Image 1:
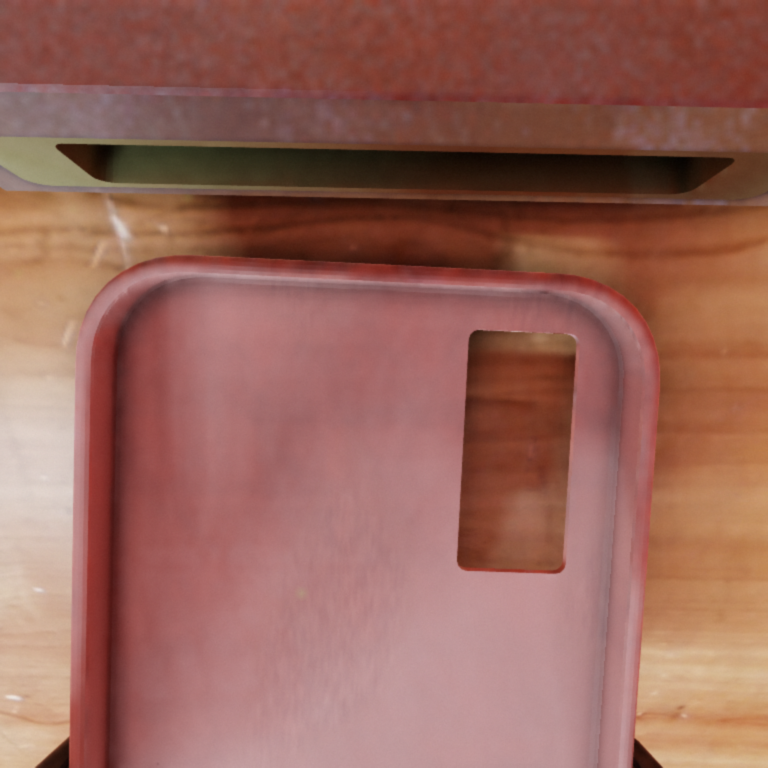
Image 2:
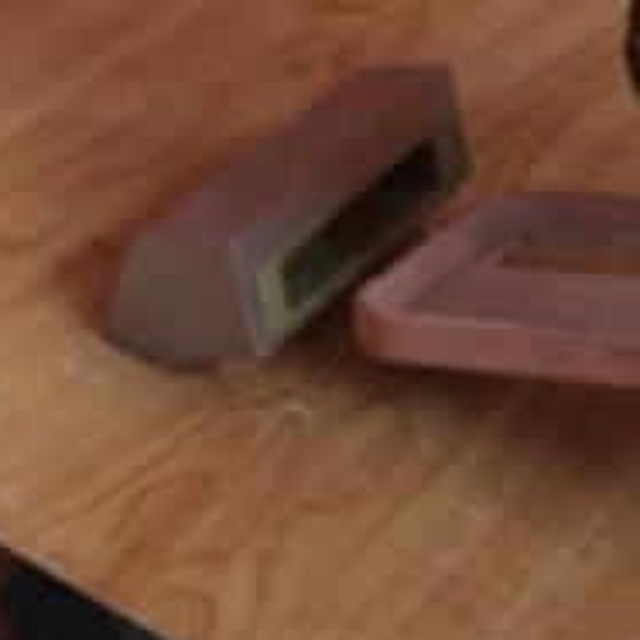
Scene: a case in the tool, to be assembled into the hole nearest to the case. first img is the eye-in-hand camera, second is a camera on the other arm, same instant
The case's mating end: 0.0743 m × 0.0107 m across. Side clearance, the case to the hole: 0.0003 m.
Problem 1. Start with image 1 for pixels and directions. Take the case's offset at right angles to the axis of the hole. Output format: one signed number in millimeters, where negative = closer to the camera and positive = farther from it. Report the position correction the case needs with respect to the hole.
-9.6
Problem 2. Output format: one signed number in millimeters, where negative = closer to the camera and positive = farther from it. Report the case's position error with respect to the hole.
9.6
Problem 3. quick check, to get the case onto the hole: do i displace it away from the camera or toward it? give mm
toward the camera, 9.6 mm
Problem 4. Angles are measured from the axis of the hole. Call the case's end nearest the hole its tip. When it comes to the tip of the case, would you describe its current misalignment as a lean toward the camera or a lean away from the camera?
Toward
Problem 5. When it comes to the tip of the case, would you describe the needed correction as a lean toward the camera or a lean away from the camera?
Away
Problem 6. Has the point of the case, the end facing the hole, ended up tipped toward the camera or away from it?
Toward the camera
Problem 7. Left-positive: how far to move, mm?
-2.2 mm
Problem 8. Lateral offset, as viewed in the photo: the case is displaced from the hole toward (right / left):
Left
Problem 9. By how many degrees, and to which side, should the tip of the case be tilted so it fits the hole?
1.6° to the left
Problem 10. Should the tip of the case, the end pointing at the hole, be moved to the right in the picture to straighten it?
No
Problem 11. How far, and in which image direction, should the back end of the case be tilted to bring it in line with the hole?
1.6° to the right
